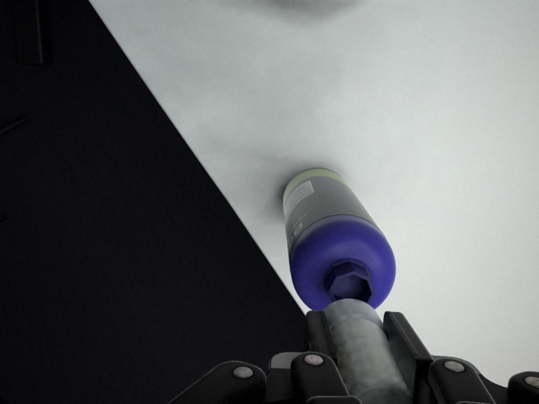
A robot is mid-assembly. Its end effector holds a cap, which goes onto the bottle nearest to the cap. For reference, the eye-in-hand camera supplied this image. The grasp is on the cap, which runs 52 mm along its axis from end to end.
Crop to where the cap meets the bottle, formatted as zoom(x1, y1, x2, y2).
zoom(240, 214, 430, 404)
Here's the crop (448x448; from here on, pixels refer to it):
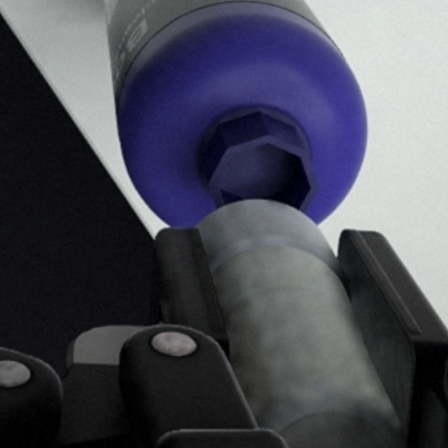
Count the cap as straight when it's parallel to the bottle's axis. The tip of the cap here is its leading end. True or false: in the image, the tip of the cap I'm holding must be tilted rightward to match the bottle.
True
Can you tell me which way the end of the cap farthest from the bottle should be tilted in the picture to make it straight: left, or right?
Left
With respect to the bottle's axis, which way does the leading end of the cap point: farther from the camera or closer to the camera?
Farther
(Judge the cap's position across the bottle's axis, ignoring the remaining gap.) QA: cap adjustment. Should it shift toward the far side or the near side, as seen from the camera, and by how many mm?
Near side, 1.3 mm
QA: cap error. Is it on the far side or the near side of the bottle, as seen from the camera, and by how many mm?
Far side, 1.3 mm
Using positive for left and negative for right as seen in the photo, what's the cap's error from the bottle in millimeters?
+6.2 mm
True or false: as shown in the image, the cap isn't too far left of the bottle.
False
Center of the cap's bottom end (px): (254,273)
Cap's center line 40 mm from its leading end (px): (307,415)
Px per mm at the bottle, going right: 5.6
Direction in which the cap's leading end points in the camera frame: [0.00, -0.16, 0.99]
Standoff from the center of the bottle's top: 23.9 mm
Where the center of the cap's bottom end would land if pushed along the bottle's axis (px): (232,202)
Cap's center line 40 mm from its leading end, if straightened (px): (307,445)
